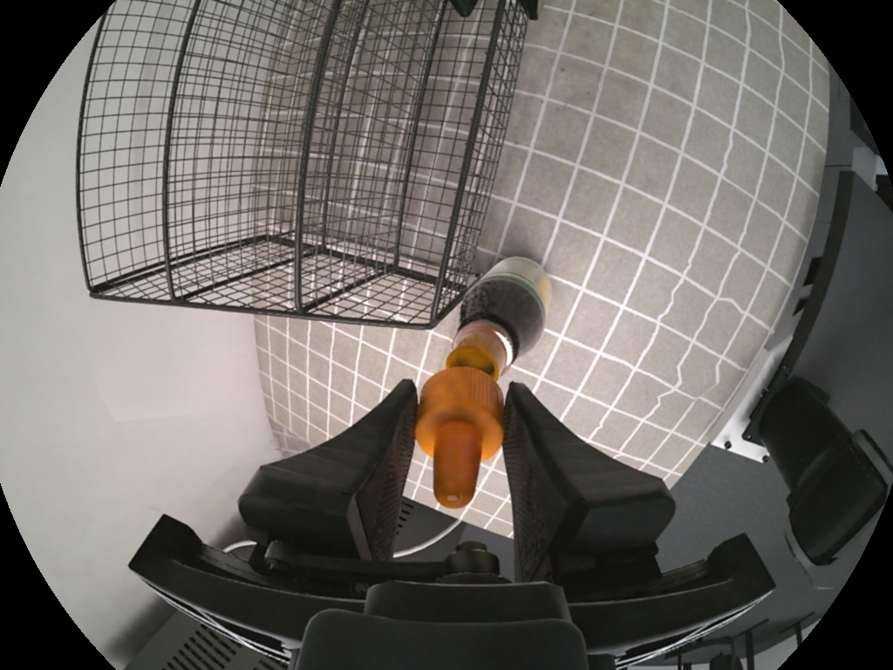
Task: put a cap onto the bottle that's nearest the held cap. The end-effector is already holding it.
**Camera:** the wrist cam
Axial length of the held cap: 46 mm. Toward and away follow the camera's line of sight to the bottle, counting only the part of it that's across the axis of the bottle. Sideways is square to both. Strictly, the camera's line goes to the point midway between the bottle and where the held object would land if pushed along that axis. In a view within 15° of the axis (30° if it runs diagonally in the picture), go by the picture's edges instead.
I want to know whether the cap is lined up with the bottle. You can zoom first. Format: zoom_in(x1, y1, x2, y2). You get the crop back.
zoom_in(290, 300, 570, 580)
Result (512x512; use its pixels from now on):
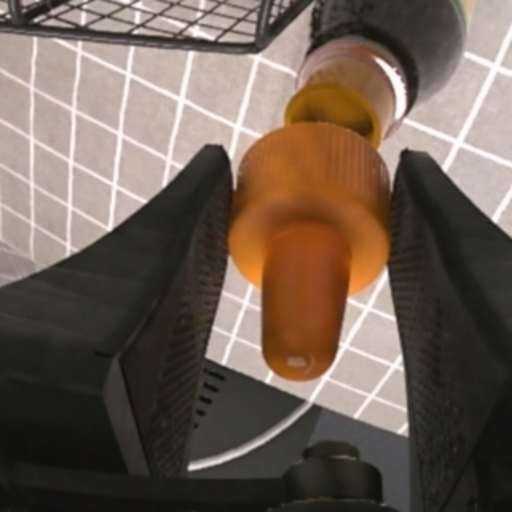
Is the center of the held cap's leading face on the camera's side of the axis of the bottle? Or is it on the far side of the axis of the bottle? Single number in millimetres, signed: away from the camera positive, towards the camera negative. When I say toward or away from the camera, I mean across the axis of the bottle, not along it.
-3
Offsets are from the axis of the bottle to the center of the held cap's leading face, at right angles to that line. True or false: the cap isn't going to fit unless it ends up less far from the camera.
False
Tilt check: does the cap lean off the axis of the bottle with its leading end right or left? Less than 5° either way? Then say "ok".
left
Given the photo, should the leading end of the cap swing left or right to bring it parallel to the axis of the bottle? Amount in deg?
right, 14.3°
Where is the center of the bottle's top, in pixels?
(331, 129)
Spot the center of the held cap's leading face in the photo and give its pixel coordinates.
(313, 186)
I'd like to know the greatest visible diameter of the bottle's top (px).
101 px
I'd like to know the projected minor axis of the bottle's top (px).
85 px
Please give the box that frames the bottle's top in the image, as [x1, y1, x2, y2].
[283, 82, 381, 172]
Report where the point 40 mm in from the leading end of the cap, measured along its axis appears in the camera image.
(298, 342)
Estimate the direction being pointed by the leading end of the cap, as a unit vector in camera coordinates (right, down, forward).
[0.09, -0.44, 0.90]
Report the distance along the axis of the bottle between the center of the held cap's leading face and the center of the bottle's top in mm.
27 mm
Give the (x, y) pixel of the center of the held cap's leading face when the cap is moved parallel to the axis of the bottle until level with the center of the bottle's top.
(346, 125)
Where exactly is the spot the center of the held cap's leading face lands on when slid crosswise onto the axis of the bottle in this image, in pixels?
(295, 189)
